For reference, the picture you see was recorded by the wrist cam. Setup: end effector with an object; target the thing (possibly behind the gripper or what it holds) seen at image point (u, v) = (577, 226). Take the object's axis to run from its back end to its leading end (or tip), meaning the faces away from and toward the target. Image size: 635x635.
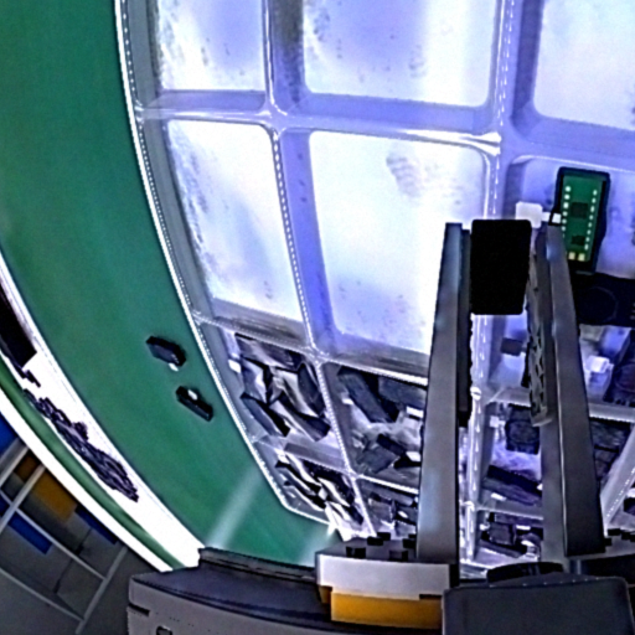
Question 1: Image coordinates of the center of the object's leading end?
(499, 268)
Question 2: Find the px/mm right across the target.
3.4
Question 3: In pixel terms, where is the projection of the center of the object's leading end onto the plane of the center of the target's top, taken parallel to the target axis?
(509, 236)
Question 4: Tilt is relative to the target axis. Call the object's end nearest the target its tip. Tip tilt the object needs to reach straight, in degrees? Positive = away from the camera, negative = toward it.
+6.3°
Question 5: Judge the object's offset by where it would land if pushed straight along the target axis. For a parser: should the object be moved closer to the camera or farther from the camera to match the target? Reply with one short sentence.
It should be moved closer to the camera.
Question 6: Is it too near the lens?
No
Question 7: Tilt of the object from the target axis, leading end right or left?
left
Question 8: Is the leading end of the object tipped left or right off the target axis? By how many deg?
left, 14.0 degrees
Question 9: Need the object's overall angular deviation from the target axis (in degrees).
15.3 degrees
